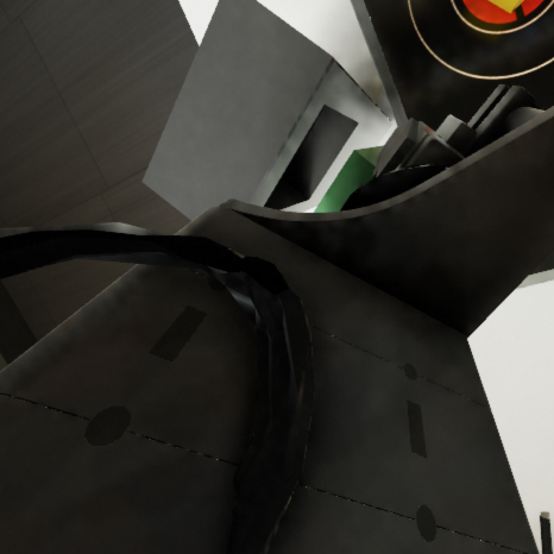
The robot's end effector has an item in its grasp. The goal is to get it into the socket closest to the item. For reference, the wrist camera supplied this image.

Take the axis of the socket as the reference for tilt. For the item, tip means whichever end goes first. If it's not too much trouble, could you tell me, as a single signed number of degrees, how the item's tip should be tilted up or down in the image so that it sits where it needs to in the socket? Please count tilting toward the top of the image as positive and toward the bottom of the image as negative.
-2°
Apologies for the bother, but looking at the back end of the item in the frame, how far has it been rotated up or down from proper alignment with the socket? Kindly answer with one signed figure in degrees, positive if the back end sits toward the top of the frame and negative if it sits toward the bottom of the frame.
-2°
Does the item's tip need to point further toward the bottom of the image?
Yes
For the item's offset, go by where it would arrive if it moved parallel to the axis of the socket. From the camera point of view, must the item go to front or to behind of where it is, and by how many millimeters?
To front, 4 mm
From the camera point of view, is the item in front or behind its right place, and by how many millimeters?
Behind, 4 mm
